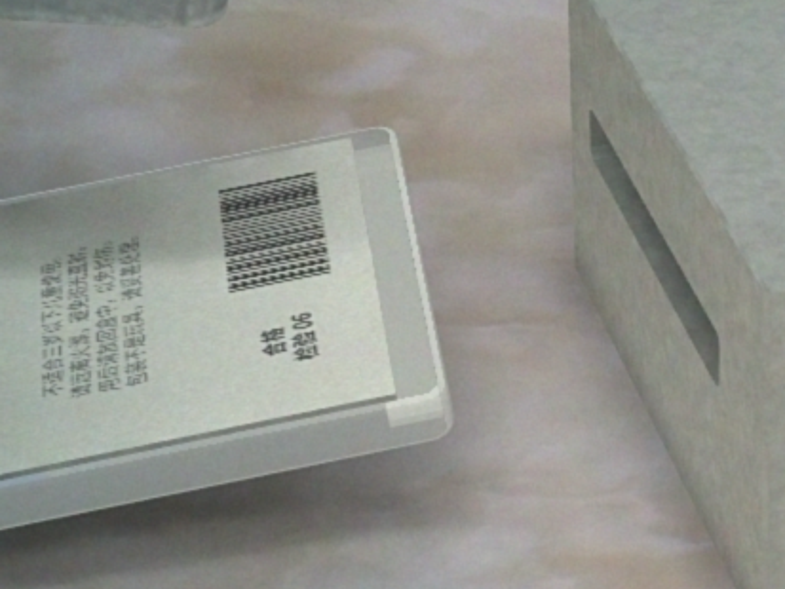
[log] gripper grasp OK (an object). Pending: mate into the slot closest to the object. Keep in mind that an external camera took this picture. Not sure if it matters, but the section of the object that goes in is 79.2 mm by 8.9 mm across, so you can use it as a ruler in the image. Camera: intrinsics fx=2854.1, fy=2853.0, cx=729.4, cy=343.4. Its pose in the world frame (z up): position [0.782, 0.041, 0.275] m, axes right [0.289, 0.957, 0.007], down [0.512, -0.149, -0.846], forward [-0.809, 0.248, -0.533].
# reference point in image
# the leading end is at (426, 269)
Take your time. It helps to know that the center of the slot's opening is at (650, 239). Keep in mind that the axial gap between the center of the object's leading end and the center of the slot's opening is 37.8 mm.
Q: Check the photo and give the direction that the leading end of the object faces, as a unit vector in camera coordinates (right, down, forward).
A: [0.98, -0.20, 0.09]
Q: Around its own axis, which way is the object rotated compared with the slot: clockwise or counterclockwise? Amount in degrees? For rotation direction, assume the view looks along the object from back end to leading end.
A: 4° clockwise
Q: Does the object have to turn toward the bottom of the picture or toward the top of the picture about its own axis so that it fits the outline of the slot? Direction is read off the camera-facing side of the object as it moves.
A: Up
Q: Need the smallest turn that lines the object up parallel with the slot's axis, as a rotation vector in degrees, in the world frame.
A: [-7, 0, 6]
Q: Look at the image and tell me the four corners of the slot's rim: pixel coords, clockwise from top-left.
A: (589, 105), (719, 337), (719, 391), (590, 155)
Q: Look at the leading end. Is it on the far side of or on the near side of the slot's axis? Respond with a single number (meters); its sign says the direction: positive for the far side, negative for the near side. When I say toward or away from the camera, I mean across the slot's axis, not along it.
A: 0.000
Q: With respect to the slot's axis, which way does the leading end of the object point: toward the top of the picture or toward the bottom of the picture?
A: Up
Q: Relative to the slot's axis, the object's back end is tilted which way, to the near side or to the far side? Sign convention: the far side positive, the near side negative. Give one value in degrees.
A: 9
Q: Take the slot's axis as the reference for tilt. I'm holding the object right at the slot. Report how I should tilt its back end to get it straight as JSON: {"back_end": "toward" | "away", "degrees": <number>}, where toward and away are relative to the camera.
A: {"back_end": "toward", "degrees": 9}
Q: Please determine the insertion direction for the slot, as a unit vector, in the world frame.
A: [0.00, 1.00, 0.00]
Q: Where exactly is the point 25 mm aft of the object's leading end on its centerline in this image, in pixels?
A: (274, 300)
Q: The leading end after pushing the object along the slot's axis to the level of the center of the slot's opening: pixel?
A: (649, 237)
